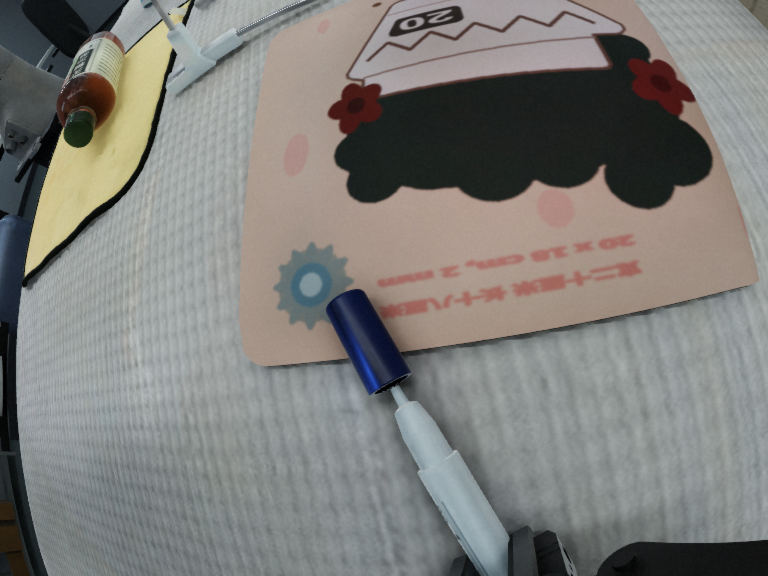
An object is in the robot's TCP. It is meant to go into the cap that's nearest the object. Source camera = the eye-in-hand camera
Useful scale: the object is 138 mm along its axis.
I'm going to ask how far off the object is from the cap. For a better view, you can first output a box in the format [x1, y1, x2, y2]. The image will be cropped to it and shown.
[340, 360, 450, 470]
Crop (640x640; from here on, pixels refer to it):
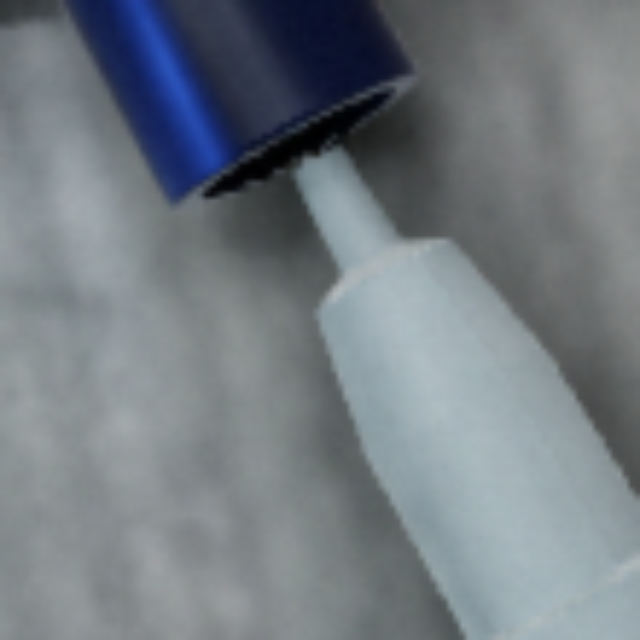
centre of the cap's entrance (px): (297, 145)
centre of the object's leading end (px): (316, 159)
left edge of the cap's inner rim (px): (199, 199)
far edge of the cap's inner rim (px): (304, 155)
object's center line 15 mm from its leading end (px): (457, 405)
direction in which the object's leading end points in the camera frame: [-0.48, -0.80, 0.36]
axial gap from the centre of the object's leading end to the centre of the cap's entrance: 0.9 mm
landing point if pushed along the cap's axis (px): (308, 145)
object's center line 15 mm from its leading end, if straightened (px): (457, 404)
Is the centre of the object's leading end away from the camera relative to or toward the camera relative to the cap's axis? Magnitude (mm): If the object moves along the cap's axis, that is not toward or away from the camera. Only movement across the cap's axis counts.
Can't tell exactly from this view: probably between 4.0 mm toward and 7.0 mm away. A closer look or another angle would help.
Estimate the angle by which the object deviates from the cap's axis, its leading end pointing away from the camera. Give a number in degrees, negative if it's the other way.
0
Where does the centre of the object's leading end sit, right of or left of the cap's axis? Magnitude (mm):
right, 0.5 mm
